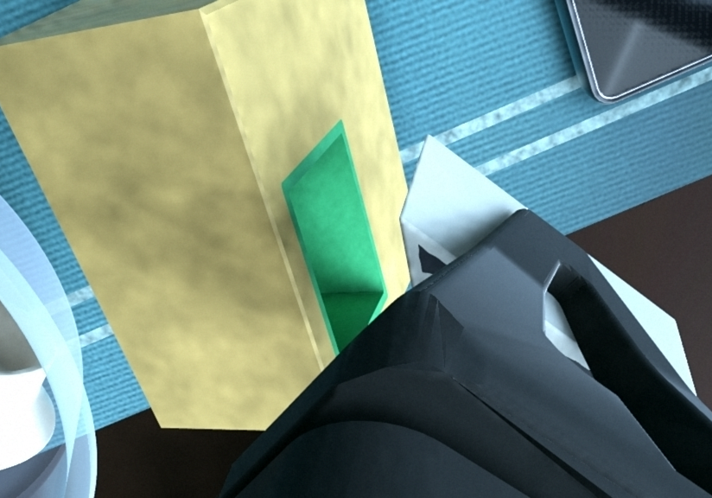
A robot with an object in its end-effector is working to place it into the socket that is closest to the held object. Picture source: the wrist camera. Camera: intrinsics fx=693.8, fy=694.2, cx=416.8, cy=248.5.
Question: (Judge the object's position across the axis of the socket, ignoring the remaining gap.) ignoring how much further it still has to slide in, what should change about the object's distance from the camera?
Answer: make it farther

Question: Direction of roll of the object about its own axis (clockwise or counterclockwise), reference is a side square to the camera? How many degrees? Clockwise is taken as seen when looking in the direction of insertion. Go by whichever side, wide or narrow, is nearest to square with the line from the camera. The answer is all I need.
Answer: Counterclockwise, 34°

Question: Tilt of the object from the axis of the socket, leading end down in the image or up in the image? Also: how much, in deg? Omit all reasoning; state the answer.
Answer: 0°

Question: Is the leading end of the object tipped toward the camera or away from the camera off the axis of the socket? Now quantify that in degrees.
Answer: Toward, 6°

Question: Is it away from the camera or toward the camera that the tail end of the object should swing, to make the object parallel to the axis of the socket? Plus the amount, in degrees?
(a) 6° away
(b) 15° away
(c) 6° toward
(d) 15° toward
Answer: c

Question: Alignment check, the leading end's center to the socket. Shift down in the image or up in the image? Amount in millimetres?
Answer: Up, 7 mm

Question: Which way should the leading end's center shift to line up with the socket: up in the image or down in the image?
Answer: Up

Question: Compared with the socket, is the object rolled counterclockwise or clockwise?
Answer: Counterclockwise

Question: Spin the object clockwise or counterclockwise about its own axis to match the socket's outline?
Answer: Clockwise

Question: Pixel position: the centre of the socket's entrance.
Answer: [343, 249]

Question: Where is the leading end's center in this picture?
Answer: [432, 283]

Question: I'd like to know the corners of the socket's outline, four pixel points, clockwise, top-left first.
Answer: [341, 132], [384, 291], [345, 371], [288, 192]

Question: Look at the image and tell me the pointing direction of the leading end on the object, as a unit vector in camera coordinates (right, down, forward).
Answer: [-0.98, 0.05, 0.20]

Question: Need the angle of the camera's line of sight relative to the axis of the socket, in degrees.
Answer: 66°

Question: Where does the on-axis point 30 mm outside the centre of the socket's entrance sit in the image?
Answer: [482, 241]

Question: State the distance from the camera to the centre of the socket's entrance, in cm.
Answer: 14.8 cm

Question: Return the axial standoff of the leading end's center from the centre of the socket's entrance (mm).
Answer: 27 mm

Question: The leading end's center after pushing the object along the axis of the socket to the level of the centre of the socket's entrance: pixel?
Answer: [282, 290]

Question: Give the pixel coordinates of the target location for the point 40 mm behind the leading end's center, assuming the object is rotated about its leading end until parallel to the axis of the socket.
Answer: [696, 272]
